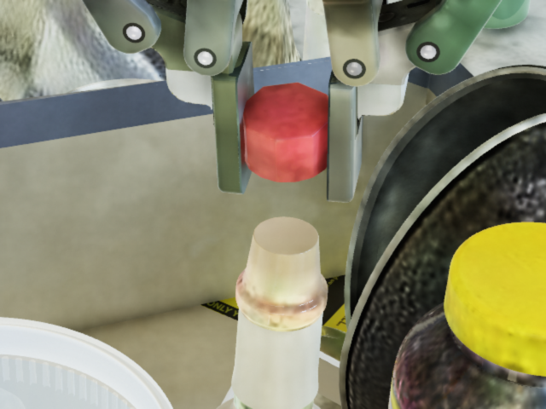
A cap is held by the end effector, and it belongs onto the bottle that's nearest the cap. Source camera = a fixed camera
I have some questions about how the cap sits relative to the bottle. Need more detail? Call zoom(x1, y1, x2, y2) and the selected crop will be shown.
zoom(170, 100, 430, 360)
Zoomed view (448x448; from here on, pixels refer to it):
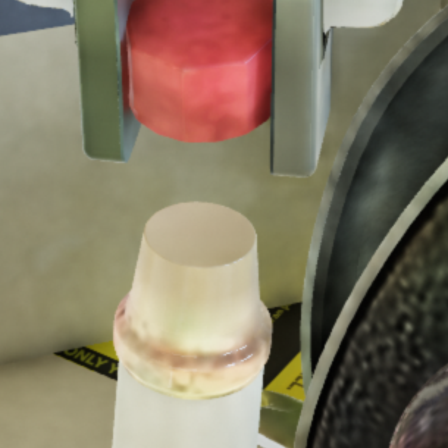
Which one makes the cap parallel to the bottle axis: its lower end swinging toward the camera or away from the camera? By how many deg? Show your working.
If it were straight, the cap would be seen about 57° from end-on
It's seen about 50° from end-on
Its rear end leans 57 - 50 = 7° toward the camera, so its lower end points away from the camera
=> 7 degrees toward
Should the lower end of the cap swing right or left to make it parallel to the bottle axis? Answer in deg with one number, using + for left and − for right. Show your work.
Lower end at [204, 91]
10 mm back along its center line: [202, 41]
If it were straight, that would be at [207, 37]
The difference has a component of 4.8 px left
At about 6.5 px/mm, that's 4.8 / 6.5 = 0.7 mm
Its rear end leans asin(0.7 / 10) = 4° that way, so its lower end points right
=> 4
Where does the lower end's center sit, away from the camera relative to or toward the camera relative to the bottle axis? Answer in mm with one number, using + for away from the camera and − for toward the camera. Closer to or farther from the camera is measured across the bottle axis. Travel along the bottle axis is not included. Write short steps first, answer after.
Lower end at [204, 91], bottle at [200, 233]
Gap along the axis ≈ 25.6 mm
Pushed straight on, it lands at [195, 224]
Its miss has a component of 8.9 px away from the camera
Scale that way ≈ 3.64 px/mm
Offset = 8.9 / 3.64 = 2.4 mm
=> 2.4
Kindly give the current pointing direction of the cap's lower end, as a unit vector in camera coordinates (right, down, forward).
[0.03, 0.75, 0.66]
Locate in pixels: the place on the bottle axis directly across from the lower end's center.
[209, 100]
